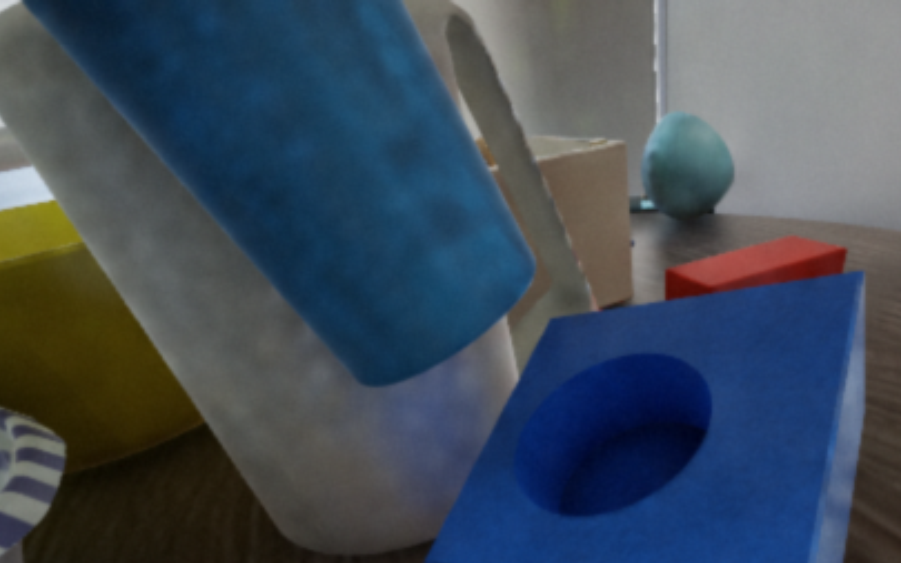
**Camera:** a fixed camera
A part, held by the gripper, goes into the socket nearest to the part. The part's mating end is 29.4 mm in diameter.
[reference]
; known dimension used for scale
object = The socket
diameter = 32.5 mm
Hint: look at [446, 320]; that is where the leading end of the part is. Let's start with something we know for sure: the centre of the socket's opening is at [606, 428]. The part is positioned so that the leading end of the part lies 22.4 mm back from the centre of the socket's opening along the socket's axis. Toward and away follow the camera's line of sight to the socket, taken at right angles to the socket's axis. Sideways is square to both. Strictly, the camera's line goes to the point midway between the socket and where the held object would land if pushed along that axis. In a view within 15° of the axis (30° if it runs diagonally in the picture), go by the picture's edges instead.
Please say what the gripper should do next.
Swing the part's rear end 8 degrees closer to the camera, pivoting on its leading end. Move the part 11.2 mm right and 11.4 mm closer to the camera. Then slide it straight in.
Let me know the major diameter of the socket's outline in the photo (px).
214 px
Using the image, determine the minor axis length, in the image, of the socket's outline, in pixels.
141 px
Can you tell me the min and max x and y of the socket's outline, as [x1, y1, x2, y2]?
[514, 353, 712, 516]
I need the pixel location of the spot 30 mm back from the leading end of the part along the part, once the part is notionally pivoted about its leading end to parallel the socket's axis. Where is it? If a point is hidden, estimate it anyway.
[257, 60]
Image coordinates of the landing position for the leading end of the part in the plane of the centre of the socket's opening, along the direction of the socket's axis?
[524, 429]
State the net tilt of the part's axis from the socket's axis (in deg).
8 degrees
